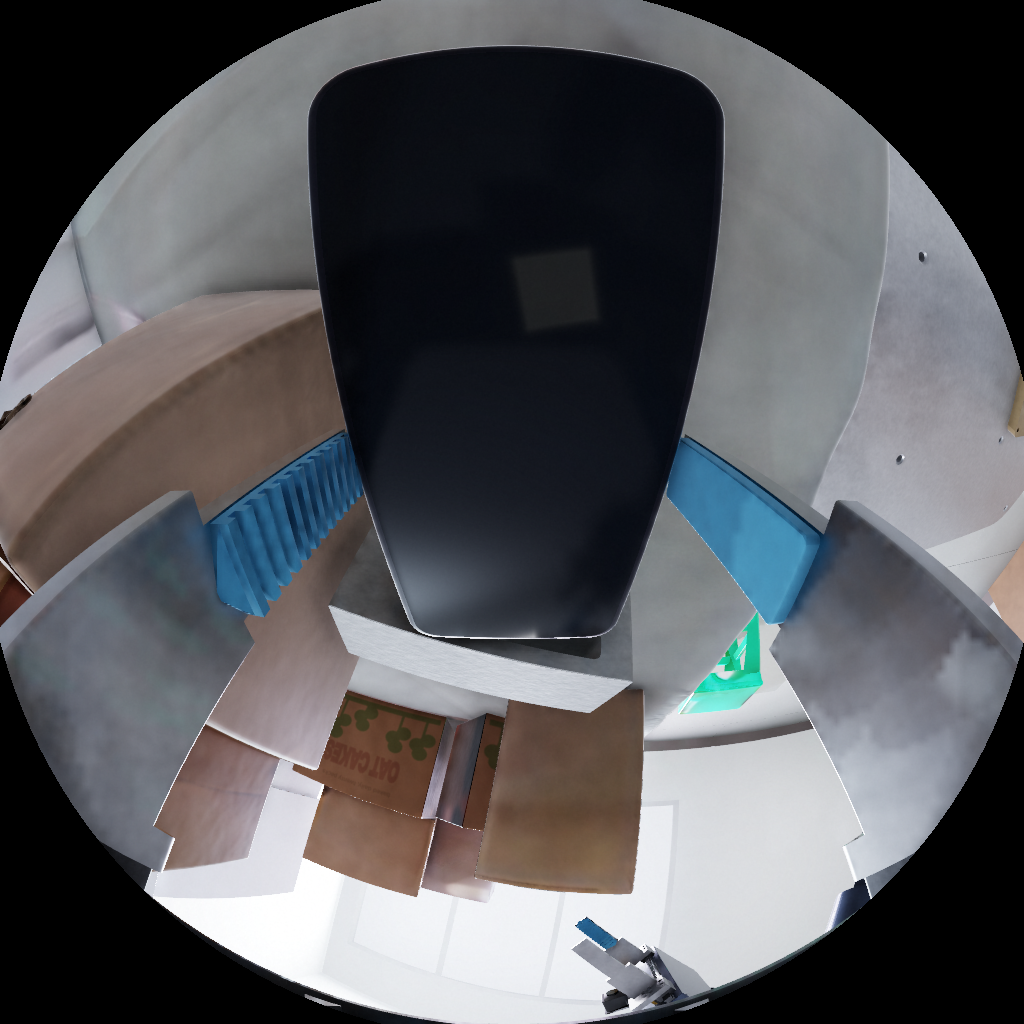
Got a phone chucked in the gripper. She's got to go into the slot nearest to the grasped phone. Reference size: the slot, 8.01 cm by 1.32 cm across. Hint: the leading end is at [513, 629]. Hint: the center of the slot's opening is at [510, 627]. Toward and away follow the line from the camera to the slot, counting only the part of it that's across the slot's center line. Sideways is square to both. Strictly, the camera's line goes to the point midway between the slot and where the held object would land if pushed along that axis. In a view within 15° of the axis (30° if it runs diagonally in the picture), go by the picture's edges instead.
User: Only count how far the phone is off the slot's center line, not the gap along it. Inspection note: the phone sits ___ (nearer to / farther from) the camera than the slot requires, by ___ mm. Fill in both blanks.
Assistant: Nearer to, 5 mm
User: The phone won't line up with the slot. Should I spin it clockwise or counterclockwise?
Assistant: Spin it 8.8° clockwise.
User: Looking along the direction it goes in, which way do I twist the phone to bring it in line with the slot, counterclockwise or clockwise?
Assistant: Twist it 8.8° clockwise.
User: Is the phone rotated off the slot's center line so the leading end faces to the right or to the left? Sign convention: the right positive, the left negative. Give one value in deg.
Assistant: +11.7
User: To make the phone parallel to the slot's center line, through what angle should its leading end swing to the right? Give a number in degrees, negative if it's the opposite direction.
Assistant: -11.7
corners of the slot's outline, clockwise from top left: [421, 589], [601, 633], [600, 660], [411, 615]
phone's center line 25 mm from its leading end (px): [513, 591]
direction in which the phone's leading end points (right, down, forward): [0.00, 0.76, 0.65]
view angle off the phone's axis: 30.8°
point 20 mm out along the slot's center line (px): [520, 602]
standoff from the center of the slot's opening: 7 mm
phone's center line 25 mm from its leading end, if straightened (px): [528, 596]
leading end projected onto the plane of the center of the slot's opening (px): [509, 638]
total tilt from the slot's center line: 11.7°
